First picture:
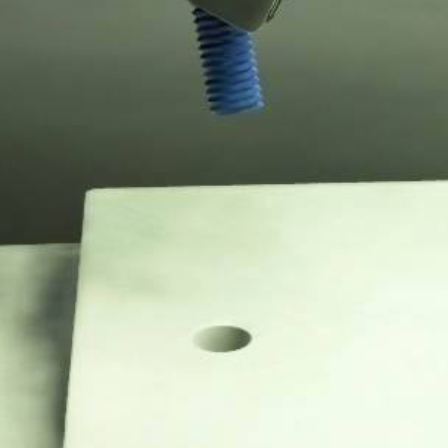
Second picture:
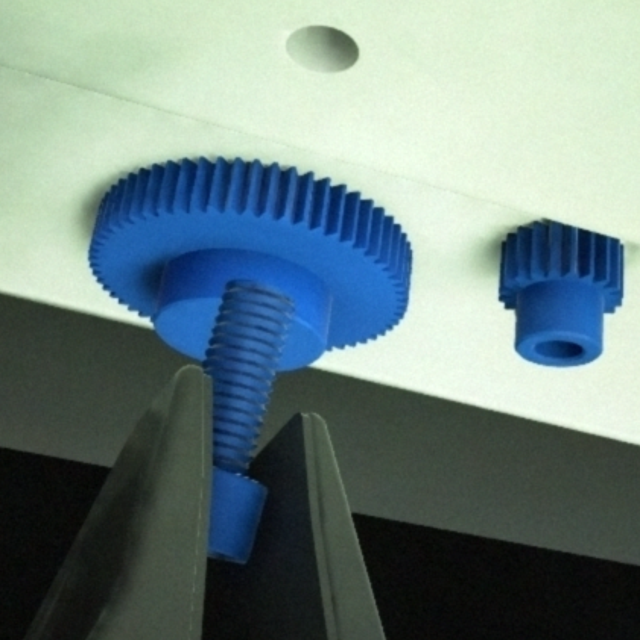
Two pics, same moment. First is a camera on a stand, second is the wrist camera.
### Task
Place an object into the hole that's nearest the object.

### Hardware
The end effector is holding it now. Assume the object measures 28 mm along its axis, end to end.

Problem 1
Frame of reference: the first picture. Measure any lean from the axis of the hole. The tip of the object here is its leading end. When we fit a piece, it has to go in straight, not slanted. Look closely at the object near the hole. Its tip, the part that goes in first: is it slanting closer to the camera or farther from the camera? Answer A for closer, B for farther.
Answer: A
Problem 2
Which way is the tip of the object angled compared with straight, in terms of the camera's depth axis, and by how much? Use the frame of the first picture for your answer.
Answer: Toward the camera, 3.9°
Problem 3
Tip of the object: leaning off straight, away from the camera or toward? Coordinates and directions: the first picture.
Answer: Toward
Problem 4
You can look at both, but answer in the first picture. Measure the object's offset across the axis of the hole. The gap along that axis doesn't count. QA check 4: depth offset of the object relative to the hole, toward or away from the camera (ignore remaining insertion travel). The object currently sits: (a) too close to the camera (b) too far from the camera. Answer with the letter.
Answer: b
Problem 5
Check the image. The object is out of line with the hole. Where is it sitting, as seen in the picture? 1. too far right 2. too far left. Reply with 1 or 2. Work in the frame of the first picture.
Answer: 1
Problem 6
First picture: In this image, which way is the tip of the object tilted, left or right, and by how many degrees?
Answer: Right, 9.9 degrees
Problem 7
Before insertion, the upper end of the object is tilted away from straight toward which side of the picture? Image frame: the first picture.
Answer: Left
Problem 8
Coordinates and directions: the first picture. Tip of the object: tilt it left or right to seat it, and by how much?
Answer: Left by 9.9°
